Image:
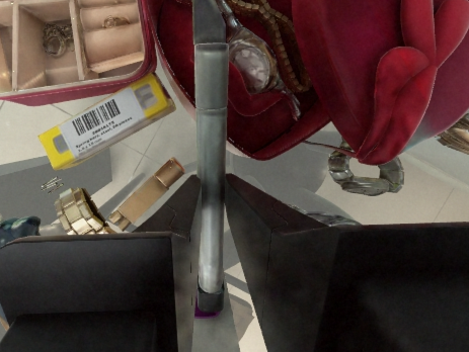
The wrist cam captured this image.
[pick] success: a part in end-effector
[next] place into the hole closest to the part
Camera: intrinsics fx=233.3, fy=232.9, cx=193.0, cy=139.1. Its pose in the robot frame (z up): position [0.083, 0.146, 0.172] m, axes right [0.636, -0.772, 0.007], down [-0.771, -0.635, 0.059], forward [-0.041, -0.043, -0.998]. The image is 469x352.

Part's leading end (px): (210, 301)
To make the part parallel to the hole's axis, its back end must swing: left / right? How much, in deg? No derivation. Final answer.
1.3 degrees left
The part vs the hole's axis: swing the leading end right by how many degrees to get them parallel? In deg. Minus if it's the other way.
1.3
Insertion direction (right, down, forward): [0.04, 0.94, 0.34]
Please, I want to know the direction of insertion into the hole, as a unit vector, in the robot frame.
[-0.71, -0.64, -0.29]
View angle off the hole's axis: 35.0 degrees
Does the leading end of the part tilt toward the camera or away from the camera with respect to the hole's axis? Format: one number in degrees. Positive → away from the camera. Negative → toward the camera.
-0.7
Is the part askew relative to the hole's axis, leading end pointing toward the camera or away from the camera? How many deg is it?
0.7 degrees toward
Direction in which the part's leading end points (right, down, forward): [0.02, 0.94, 0.33]
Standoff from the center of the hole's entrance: 0.18 cm
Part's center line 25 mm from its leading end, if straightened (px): (209, 267)
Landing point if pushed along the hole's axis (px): (210, 303)
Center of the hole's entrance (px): (204, 302)
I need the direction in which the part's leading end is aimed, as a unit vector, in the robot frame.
[-0.73, -0.63, -0.28]
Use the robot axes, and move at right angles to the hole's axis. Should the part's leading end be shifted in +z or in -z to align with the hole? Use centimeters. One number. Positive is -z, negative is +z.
0.05
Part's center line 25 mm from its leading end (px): (210, 267)
